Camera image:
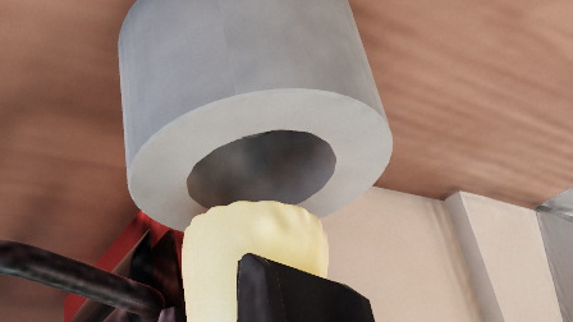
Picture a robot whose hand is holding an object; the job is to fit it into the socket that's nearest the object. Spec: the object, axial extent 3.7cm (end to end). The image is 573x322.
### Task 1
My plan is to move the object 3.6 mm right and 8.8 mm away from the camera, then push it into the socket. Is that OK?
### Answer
Not yet. That move goes the wrong way. Swing the object's back end 11.1° right, pivoting on its leading end. Shift the object 3.6 mm right and 8.8 mm toward the camera. Then guide it straight in.
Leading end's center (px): [257, 233]
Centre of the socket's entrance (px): [263, 176]
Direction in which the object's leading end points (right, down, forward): [0.01, -0.84, 0.54]
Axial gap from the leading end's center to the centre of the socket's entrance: 8.8 mm
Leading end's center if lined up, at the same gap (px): [270, 211]
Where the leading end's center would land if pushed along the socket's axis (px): [251, 198]
